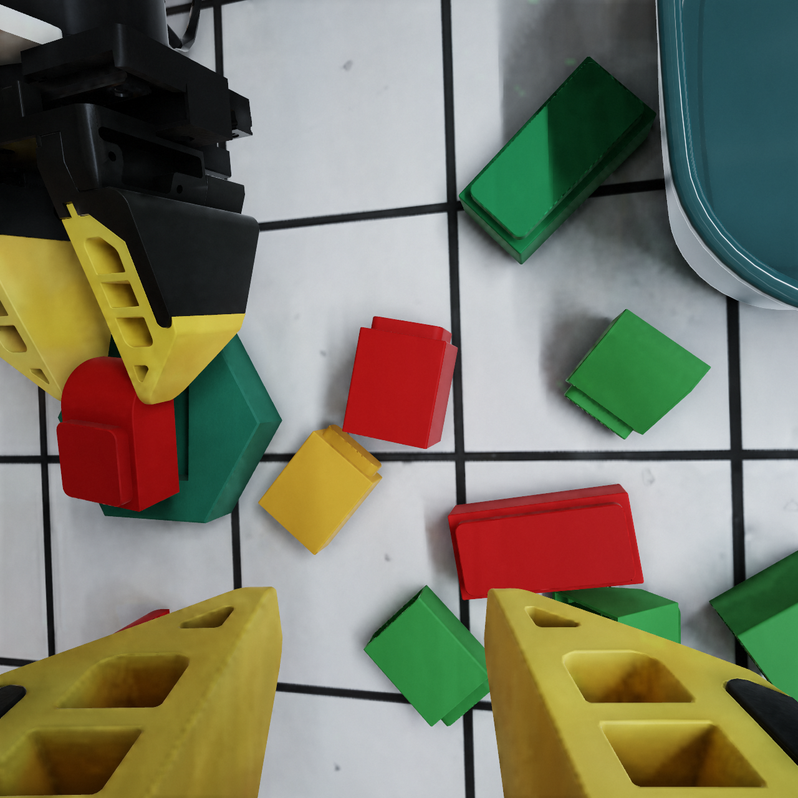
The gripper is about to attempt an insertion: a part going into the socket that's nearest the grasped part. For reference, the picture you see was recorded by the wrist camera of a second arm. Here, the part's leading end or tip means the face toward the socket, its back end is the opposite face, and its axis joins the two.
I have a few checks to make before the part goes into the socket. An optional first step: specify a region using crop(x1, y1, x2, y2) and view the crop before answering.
crop(20, 250, 320, 550)
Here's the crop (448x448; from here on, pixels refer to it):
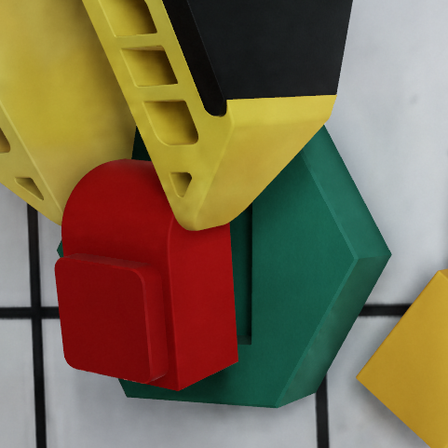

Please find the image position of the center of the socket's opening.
(199,254)

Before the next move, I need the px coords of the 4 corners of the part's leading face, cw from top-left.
(123,158), (227,169), (239,361), (139,342)

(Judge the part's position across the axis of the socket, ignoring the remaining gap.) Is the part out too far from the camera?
No

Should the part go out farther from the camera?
Yes

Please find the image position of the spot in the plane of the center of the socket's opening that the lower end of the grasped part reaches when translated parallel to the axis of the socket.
(242,254)

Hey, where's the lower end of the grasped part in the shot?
(181,260)

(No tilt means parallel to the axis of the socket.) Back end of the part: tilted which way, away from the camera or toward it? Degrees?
Away from the camera, 8.8°

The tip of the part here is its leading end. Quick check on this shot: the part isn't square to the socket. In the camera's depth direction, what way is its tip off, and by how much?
Toward the camera, 8.8°

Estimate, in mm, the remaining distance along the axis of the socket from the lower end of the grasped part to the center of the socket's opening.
25 mm

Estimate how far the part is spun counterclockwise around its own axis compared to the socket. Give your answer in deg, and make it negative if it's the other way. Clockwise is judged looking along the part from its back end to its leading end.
-4.2

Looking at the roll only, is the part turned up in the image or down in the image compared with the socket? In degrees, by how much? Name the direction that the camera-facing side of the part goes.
Down, 4.2 degrees

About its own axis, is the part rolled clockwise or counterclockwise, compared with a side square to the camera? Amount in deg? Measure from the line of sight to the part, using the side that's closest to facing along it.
Clockwise, 20.3 degrees

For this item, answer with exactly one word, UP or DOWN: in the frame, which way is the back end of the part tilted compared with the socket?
DOWN

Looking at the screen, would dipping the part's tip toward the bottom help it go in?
Yes

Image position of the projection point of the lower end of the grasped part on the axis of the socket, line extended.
(133,259)

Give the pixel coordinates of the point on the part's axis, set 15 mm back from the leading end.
(131,275)

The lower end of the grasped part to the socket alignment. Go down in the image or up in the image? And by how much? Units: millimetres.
Up, 1 mm

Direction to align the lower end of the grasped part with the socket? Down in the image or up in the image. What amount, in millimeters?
Up, 1 mm

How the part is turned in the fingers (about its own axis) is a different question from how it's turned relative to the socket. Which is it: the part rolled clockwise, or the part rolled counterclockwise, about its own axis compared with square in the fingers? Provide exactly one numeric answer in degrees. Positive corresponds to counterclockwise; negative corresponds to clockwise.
-6.1

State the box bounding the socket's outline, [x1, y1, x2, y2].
[148, 165, 252, 345]

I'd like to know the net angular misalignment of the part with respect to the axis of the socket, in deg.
13.2 degrees
